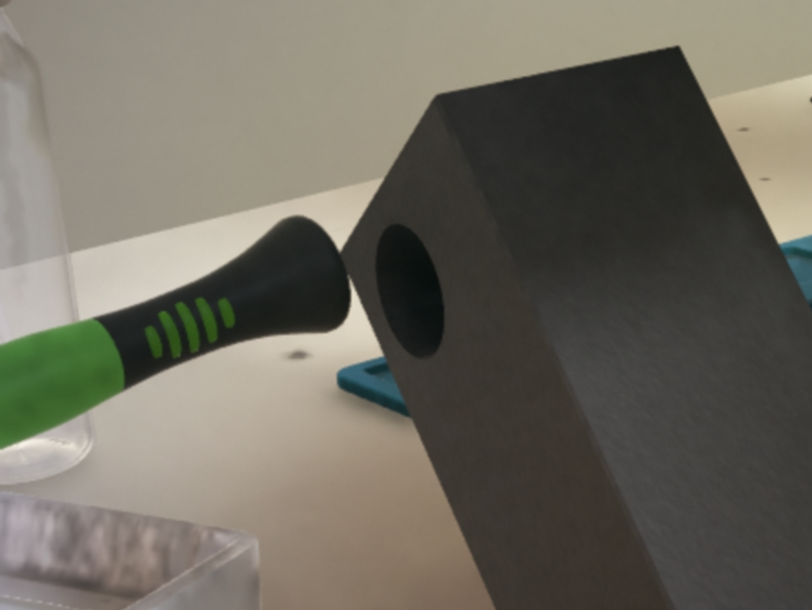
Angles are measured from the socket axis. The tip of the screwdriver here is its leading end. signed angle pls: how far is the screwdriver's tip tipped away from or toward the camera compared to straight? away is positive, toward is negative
+2°

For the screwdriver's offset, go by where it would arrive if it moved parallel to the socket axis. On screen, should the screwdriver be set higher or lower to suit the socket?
lower

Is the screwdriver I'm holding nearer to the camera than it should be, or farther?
It's farther than it should be.

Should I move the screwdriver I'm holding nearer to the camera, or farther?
I should move it nearer.

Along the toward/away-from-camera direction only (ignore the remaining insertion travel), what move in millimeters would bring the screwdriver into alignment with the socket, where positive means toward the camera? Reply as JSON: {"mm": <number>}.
{"mm": 4}

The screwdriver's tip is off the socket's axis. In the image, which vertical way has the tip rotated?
Up
